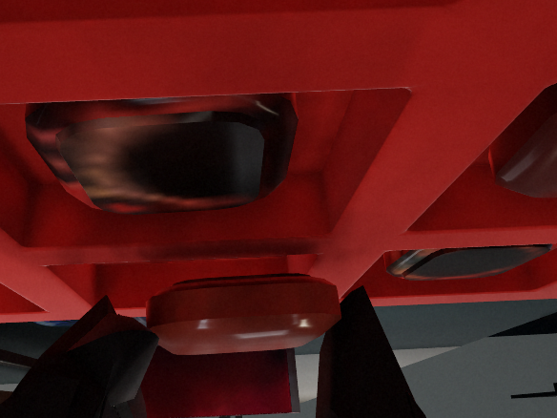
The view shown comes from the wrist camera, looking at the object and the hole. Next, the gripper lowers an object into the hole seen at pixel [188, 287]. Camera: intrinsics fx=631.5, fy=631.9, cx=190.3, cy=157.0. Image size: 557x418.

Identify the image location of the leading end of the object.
(236, 291)
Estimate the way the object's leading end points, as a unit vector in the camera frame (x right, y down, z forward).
[-0.06, -0.93, 0.36]
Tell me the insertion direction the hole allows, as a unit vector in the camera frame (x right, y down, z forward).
[-0.04, -0.92, 0.38]
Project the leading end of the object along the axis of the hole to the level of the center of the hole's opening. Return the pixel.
(234, 259)
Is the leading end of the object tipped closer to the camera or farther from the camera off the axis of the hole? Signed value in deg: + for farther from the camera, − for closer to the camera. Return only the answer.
-1
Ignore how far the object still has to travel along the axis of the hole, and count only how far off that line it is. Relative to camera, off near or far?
Near
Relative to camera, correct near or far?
Far
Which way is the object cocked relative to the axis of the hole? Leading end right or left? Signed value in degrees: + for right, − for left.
-1
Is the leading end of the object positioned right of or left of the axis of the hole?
right
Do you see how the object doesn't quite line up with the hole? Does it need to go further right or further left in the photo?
It needs to go further left.
